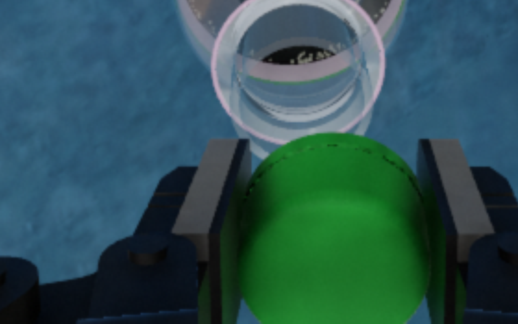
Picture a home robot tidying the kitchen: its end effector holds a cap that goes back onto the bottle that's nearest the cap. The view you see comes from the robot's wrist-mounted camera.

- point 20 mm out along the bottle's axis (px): [306, 161]
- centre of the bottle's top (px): [301, 104]
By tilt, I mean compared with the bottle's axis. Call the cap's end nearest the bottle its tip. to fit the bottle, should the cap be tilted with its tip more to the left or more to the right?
left
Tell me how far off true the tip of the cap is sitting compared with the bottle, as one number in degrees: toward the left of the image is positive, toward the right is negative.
-4°
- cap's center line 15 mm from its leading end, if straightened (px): [340, 263]
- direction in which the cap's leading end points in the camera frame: [-0.01, -0.34, 0.94]
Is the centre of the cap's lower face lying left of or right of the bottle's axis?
right
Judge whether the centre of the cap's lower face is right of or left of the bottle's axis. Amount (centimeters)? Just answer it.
right, 0.3 cm
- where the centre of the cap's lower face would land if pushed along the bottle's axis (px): [330, 186]
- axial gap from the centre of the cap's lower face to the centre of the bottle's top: 0.8 cm
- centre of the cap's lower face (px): [333, 210]
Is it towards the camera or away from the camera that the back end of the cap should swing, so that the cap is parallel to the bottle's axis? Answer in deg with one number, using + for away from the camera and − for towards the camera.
-4
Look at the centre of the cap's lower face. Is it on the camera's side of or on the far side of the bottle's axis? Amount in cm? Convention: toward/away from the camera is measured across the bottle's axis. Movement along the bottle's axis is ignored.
far side, 1.6 cm
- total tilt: 6°
